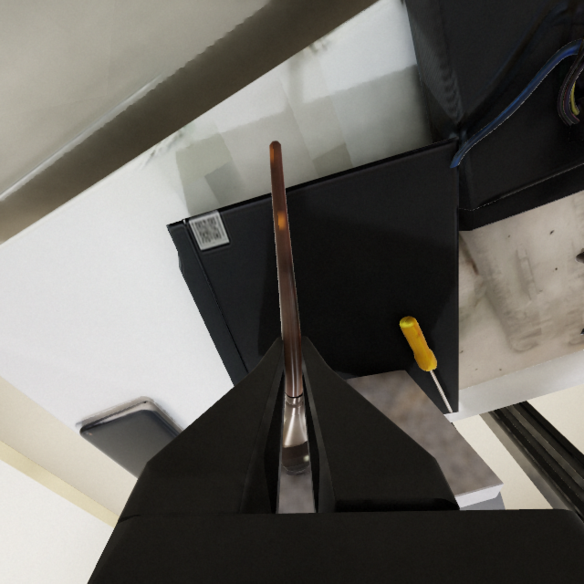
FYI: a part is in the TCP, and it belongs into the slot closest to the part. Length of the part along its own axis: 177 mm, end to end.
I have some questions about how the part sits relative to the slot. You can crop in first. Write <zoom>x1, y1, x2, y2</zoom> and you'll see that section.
<zoom>240, 360, 390, 510</zoom>
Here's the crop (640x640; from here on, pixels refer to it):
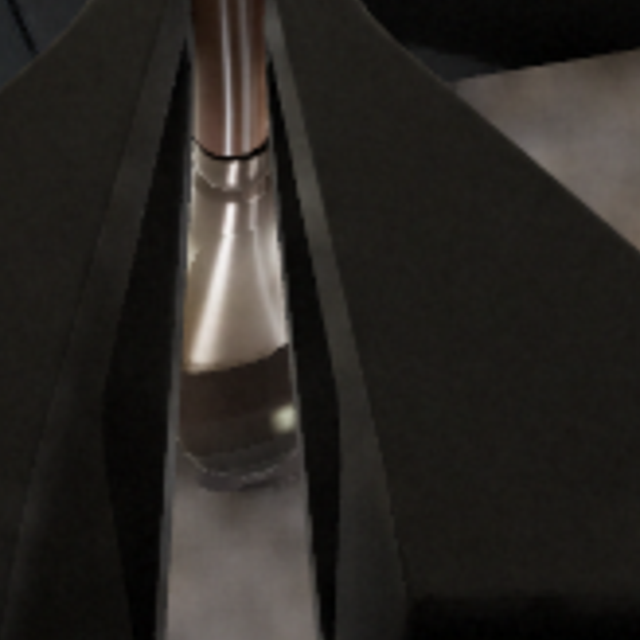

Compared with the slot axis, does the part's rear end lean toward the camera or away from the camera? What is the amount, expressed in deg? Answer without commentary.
1° toward

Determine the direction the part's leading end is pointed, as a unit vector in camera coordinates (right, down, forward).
[0.05, 0.90, 0.43]

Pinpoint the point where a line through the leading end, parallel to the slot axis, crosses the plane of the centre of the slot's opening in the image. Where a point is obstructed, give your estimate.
(257, 488)

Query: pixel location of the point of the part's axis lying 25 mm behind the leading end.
(250, 365)

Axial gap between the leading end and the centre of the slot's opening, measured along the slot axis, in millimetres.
4 mm

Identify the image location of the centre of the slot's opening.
(267, 461)

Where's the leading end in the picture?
(257, 471)

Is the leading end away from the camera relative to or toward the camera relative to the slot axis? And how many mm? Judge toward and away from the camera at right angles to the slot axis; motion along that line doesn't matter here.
4 mm toward

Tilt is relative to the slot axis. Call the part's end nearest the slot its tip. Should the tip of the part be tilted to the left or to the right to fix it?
The tip should be tilted to the left.

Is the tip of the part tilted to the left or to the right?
The tip is tilted to the right.
